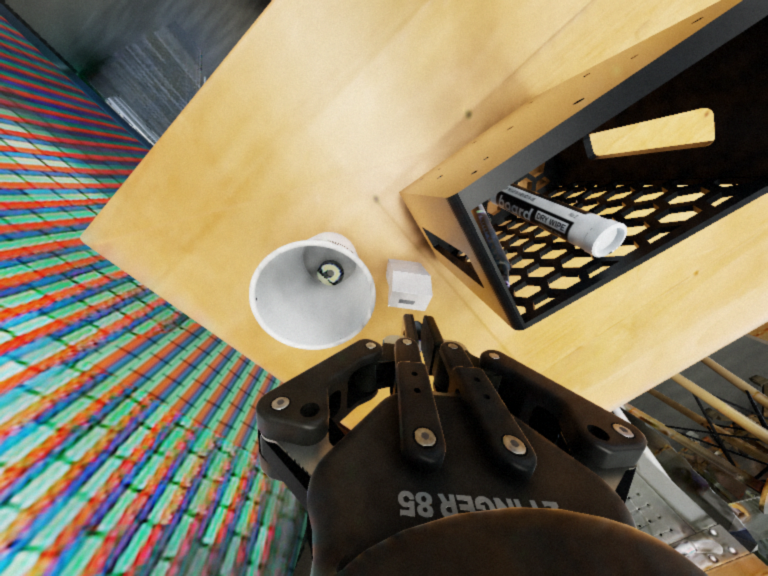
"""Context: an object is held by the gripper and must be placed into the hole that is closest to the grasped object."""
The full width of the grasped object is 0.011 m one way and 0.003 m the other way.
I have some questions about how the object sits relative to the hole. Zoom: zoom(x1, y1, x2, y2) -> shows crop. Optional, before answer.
zoom(370, 260, 470, 360)
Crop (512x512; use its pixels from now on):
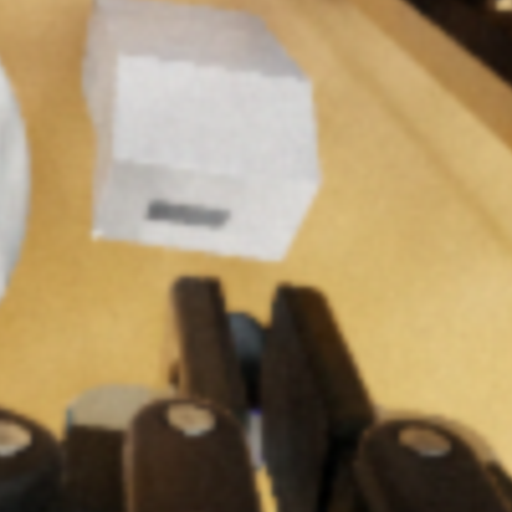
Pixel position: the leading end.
[234, 314]
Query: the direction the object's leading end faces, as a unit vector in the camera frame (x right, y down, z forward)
[0.11, -0.81, 0.58]
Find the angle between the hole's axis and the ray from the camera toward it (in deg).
53
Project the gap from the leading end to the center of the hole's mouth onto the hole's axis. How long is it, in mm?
26.1 mm
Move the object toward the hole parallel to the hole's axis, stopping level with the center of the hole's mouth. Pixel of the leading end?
[229, 172]
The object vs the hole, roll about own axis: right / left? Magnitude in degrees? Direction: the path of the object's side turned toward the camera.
Unclear from this view: probably between 37 degrees left and 7 degrees left. A closer look or another angle would help.
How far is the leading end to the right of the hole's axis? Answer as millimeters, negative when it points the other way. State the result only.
+6.6
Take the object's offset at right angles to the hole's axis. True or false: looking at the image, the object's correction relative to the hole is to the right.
False
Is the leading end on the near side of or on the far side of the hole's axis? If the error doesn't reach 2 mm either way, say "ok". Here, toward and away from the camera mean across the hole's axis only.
near side
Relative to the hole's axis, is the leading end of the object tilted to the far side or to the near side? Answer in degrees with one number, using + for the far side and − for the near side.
-4
